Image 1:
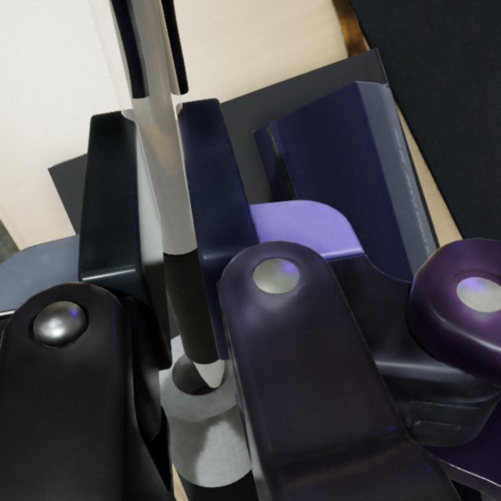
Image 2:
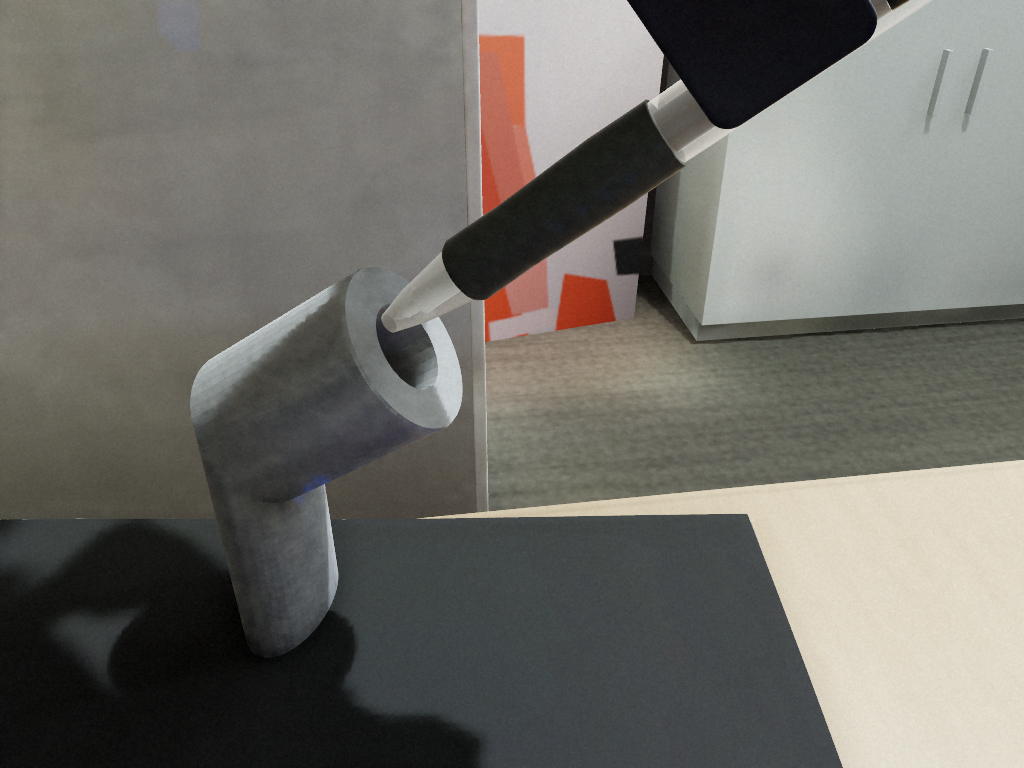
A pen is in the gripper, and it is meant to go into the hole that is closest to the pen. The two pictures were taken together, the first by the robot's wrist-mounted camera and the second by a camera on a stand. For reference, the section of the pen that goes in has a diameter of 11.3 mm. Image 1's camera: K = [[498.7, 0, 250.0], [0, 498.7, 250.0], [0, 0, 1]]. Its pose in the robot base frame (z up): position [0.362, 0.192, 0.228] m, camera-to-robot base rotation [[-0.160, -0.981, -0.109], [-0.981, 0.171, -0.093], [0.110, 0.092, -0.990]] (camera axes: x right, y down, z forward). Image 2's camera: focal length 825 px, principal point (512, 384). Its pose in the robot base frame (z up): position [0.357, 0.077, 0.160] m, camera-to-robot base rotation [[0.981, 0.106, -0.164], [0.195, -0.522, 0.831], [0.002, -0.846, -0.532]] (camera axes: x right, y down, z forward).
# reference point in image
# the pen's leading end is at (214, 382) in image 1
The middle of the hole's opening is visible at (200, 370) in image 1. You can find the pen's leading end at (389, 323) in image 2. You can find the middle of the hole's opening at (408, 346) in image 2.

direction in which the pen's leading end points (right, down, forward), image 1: [0.07, 0.71, 0.70]

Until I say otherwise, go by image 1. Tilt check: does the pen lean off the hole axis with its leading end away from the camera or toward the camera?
away

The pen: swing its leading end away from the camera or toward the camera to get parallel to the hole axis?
toward
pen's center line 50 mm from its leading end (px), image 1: (186, 255)
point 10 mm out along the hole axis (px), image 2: (452, 322)
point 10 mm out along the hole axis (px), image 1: (195, 348)
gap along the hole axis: 2 mm

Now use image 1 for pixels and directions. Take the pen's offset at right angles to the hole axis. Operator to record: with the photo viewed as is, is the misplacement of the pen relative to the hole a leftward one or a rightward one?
Rightward

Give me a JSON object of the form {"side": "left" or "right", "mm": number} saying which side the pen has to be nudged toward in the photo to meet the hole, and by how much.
{"side": "left", "mm": 3}

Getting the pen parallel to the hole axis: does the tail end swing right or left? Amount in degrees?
right, 1°

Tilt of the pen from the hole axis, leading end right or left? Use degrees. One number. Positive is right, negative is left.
1
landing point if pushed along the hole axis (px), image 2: (380, 328)

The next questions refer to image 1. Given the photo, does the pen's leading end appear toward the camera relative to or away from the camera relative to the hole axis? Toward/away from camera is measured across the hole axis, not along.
toward
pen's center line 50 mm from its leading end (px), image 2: (635, 153)
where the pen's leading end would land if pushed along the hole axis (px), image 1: (215, 386)

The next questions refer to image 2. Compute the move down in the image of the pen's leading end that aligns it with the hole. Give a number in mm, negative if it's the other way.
5

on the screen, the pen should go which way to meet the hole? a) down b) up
a
